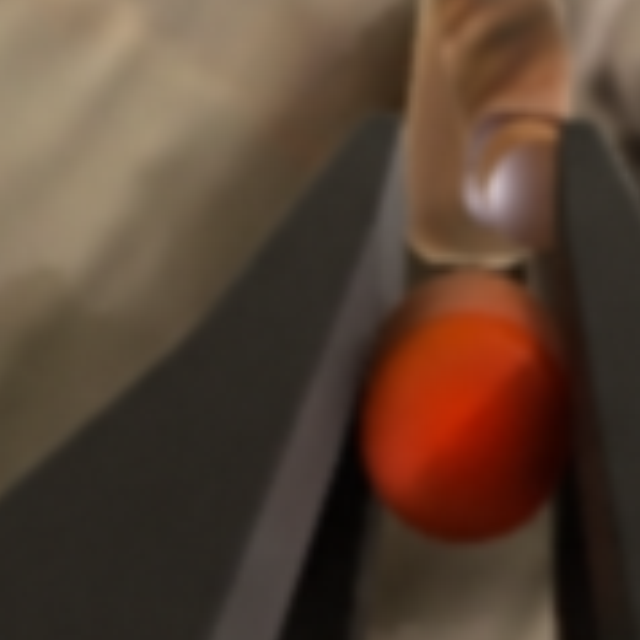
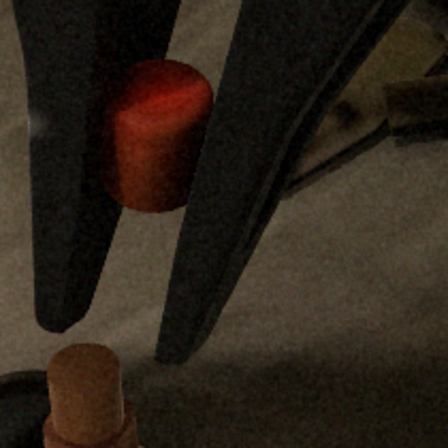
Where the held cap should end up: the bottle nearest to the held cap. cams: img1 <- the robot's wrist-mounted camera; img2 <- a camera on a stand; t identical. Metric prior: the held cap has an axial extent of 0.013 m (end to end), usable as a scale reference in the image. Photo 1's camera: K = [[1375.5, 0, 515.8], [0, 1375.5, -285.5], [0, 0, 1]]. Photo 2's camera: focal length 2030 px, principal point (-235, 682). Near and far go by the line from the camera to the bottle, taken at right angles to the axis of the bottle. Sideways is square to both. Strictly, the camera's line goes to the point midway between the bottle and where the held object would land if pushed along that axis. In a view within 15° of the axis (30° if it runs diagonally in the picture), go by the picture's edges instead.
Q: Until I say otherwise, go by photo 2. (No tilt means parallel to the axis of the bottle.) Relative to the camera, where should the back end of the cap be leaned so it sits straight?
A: Away from the camera
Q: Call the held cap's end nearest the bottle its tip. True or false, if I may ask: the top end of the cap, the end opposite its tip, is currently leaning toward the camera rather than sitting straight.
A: True
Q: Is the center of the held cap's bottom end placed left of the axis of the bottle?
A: no
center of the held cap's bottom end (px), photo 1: (469, 369)
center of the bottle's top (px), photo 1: (541, 194)
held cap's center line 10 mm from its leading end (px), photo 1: (467, 414)
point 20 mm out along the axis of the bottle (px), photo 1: (587, 258)
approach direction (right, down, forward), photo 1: [-0.15, 0.11, 0.98]
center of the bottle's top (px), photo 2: (83, 367)
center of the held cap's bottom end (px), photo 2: (154, 178)
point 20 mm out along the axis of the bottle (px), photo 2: (70, 247)
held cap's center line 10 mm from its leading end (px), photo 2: (158, 114)
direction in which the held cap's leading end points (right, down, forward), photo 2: [0.11, 0.50, 0.86]
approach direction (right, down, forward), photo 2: [0.20, 0.61, 0.77]
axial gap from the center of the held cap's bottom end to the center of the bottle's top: 28.3 mm
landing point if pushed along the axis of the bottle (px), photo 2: (164, 354)
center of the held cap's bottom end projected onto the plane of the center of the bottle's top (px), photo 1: (432, 251)
